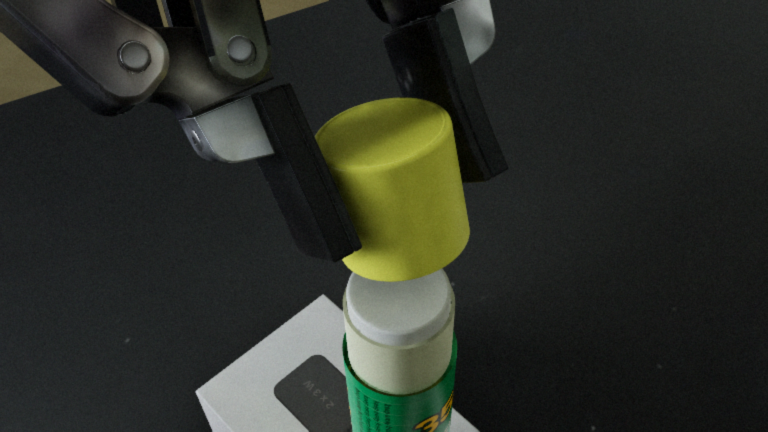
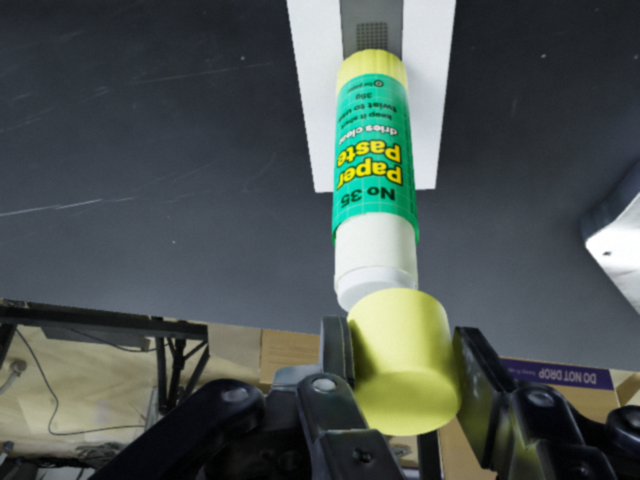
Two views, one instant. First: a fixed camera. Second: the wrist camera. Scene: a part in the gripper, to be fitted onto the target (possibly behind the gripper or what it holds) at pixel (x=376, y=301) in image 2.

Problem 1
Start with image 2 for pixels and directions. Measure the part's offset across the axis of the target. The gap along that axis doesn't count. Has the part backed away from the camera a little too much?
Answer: No

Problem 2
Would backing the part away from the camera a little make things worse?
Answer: No

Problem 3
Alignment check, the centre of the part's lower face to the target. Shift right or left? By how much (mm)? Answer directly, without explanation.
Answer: 5.9 mm left

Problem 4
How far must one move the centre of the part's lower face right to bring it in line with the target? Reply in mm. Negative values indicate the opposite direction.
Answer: -5.9

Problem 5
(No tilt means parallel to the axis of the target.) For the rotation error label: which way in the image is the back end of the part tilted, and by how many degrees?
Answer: Right, 2°

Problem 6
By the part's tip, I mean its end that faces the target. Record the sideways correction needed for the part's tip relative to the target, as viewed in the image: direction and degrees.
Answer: Right, 2°

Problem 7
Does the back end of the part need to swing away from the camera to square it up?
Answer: Yes

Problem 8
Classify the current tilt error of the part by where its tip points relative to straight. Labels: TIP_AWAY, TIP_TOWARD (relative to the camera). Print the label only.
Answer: TIP_AWAY
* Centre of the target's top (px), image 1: (398, 288)
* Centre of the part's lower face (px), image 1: (404, 238)
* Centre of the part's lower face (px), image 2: (396, 324)
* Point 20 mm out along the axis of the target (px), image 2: (377, 359)
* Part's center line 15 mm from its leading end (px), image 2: (400, 363)
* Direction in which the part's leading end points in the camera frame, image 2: [0.03, -0.62, 0.78]
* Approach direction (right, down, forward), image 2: [0.04, -0.81, 0.58]
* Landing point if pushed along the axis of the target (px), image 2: (395, 295)
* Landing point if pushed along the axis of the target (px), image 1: (404, 265)

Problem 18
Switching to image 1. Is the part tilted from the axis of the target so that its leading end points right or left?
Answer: Right

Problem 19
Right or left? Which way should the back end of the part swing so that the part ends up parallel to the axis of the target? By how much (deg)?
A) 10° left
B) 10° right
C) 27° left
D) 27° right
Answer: B
